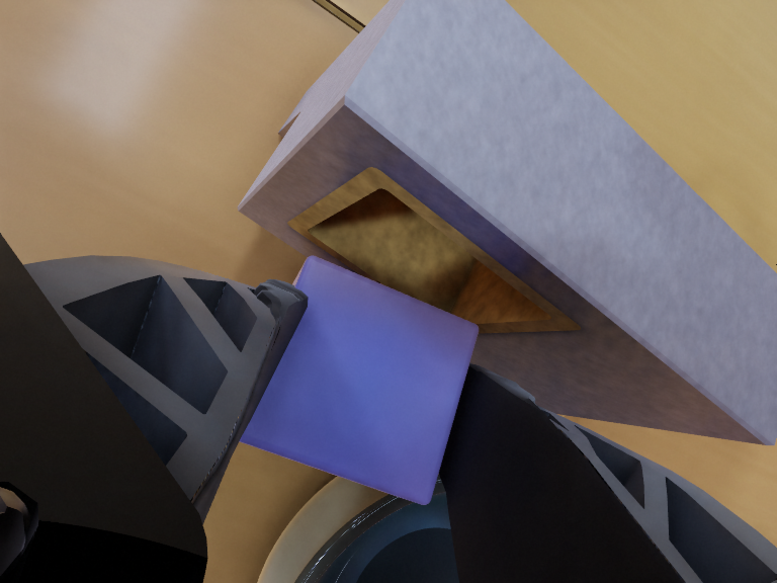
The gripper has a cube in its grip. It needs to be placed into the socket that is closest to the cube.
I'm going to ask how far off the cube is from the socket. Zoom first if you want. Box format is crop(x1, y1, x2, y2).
crop(190, 130, 600, 540)
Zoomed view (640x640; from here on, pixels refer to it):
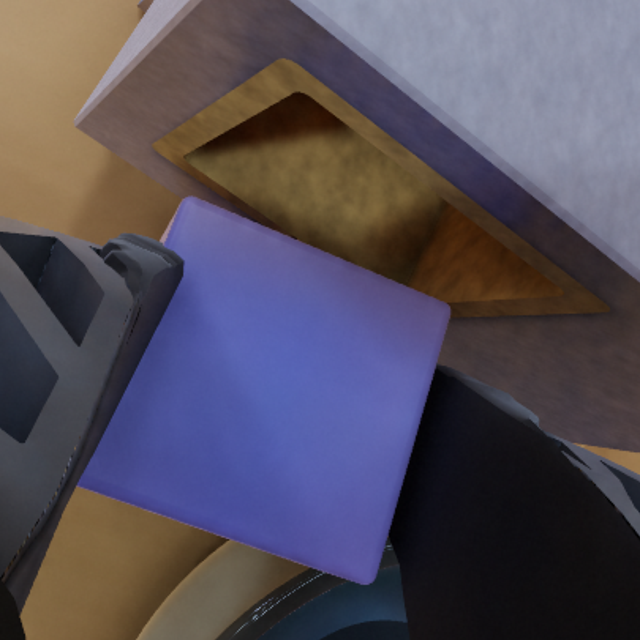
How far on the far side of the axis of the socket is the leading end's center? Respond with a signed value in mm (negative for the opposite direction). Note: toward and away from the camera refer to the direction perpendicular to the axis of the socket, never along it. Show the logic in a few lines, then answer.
Leading end at [287, 277], socket at [357, 220]
Gap along the axis ≈ 4.9 mm
Pushed straight in, it lands at [307, 241]
Its miss has a component of 42.4 px further from the camera
Scale that way ≈ 3.1 px/mm
Offset = 42.4 / 3.1 = 13.7 mm
=> 13.7
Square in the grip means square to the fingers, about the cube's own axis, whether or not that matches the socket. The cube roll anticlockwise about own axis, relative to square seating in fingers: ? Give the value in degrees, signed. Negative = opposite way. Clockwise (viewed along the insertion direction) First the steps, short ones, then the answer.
Across its leading end, its midline runs from [165, 227] to [403, 325]
Square in the fingers, that would run from [165, 228] to [404, 325]
So it's rolled about 1° clockwise
=> -1
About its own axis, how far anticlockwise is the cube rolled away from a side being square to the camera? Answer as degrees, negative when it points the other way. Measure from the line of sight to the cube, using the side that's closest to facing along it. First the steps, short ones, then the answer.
Across its leading end, its midline runs from [165, 227] to [403, 325]
Square to the camera, that would run from [164, 234] to [410, 321]
So it's rolled about 11° clockwise
=> -11
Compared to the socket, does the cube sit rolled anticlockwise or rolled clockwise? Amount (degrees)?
12° anticlockwise
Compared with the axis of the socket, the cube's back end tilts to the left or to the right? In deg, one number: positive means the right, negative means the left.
9
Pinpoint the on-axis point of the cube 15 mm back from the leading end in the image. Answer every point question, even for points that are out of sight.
[243, 402]
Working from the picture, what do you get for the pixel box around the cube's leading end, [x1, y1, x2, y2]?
[149, 189, 456, 342]
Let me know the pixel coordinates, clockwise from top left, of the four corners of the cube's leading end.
[186, 189], [456, 304], [361, 342], [149, 256]
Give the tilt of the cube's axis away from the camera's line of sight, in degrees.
73
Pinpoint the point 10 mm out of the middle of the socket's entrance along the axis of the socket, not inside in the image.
[312, 305]
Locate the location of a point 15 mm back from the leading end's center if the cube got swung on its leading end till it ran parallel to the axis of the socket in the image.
[224, 394]
